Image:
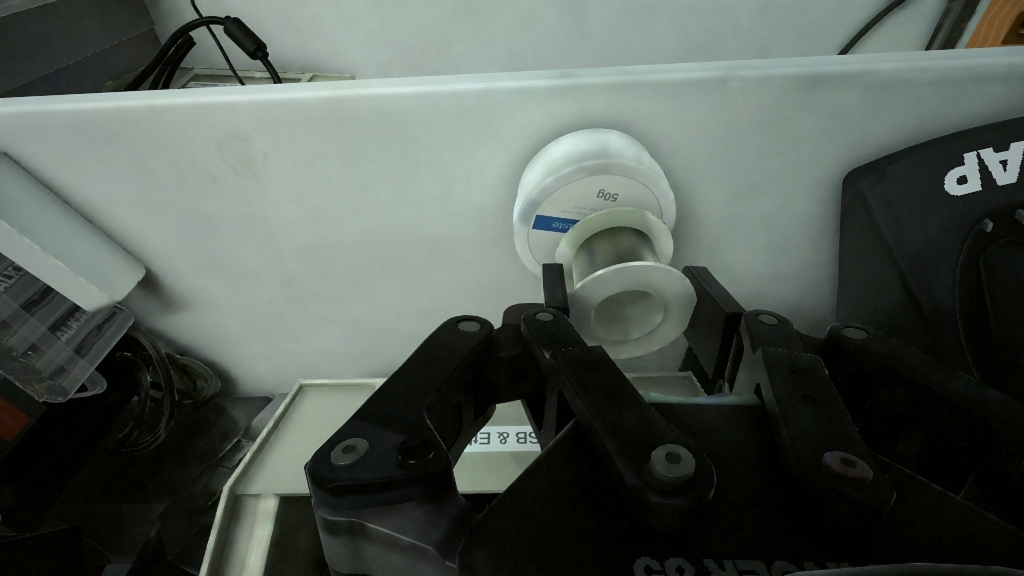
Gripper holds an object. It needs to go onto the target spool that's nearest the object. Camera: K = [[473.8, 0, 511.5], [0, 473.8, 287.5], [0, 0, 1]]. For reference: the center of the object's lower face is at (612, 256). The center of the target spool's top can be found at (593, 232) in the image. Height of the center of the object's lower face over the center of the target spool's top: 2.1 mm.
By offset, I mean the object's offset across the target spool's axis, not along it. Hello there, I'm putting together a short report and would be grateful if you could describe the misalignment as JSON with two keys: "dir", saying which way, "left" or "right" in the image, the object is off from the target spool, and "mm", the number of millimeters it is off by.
{"dir": "right", "mm": 4.7}
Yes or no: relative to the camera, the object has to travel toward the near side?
Yes
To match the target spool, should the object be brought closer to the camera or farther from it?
Closer
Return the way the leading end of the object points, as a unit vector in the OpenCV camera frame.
[0.02, -0.67, 0.74]
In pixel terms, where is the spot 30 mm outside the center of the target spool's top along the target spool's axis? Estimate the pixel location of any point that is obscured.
(604, 286)
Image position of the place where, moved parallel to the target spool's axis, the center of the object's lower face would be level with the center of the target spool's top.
(611, 253)
